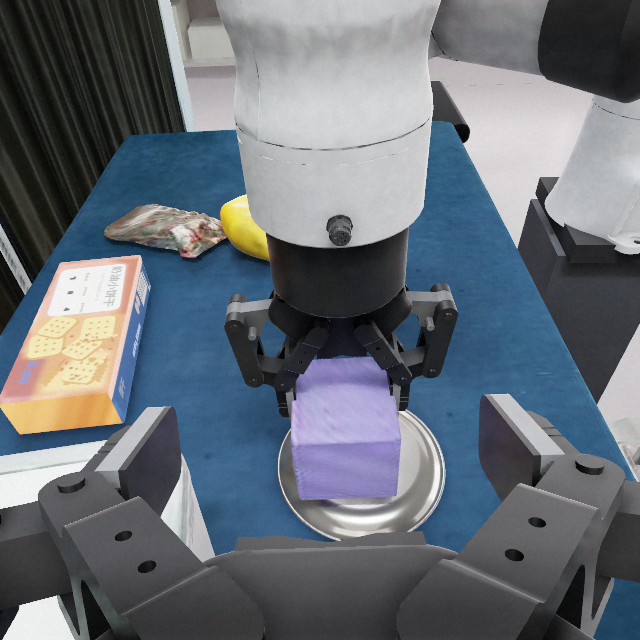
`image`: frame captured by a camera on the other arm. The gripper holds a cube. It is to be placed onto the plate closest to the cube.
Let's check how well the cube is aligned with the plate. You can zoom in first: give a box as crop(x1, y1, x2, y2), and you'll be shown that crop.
crop(180, 330, 450, 600)
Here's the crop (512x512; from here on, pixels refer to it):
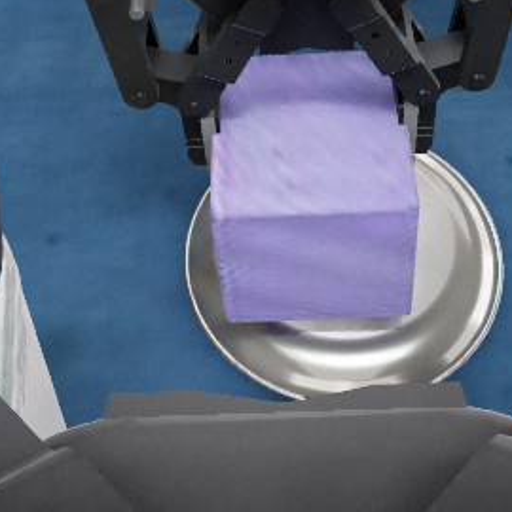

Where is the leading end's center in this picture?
[313, 237]

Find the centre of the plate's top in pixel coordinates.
[342, 234]

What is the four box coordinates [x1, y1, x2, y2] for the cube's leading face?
[226, 161, 411, 324]

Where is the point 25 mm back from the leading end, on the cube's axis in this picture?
[312, 201]

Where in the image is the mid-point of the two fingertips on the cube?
[309, 152]

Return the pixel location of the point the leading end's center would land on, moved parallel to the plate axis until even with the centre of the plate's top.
[313, 270]

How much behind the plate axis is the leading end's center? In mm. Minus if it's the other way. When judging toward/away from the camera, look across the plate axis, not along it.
-18.3

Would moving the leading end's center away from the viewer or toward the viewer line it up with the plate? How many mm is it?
18.3 mm away

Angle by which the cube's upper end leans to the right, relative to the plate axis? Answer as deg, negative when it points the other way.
-0.8

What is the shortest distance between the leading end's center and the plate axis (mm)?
22.0
